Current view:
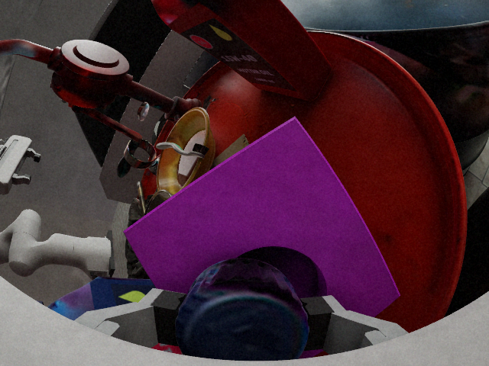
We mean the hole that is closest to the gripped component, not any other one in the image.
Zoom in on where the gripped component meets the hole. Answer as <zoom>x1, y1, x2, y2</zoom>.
<zoom>70, 86, 350, 366</zoom>
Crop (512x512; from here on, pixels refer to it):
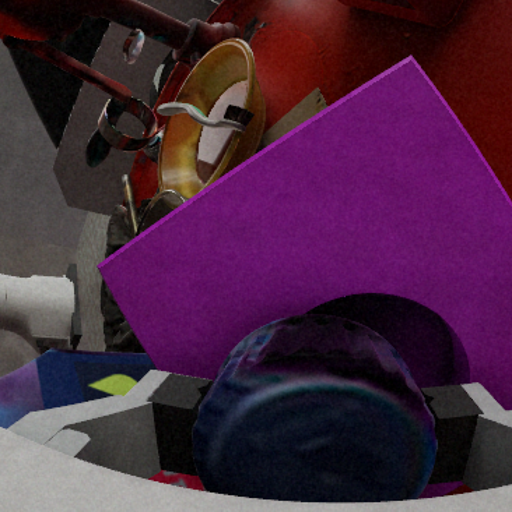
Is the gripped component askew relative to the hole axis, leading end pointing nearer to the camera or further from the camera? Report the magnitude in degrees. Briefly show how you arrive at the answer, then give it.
Leading end at (314, 409)
20 mm back along its center line: (314, 449)
If it were straight, that would be at (305, 454)
The difference has a component of 5.3 px nearer to the camera
At about 3.93 px/mm, that's 5.3 / 3.93 = 1.3 mm
Its tail end leans asin(1.3 / 20) = 4° that way, so its leading end points further from the camera
So: 4° further
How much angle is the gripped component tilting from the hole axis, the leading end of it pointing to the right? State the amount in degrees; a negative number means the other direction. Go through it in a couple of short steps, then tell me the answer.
Leading end at (314, 409)
20 mm back along its center line: (314, 449)
If it were straight, that would be at (305, 454)
The difference has a component of 8.6 px to the right
At about 5.22 px/mm, that's 8.6 / 5.22 = 1.6 mm
Its tail end leans asin(1.6 / 20) = 5° that way, so its leading end points to the left
So: -5
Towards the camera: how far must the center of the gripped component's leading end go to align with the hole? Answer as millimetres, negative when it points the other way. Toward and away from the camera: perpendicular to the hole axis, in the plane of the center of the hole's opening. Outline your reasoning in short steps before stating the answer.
Leading end at (314, 409), hole at (368, 392)
Gap along the axis ≈ 3.3 mm
Pushed straight in, it lands at (315, 403)
Its miss has a component of 12.3 px further from the camera
Scale that way ≈ 3.46 px/mm
Offset = 12.3 / 3.46 = 3.6 mm
So: 3.6
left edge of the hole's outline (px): (263, 387)
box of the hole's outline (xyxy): [264, 293, 470, 471]
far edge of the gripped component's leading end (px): (312, 486)
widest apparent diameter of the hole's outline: 206 px
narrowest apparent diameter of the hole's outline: 177 px
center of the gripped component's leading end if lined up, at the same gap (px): (368, 397)
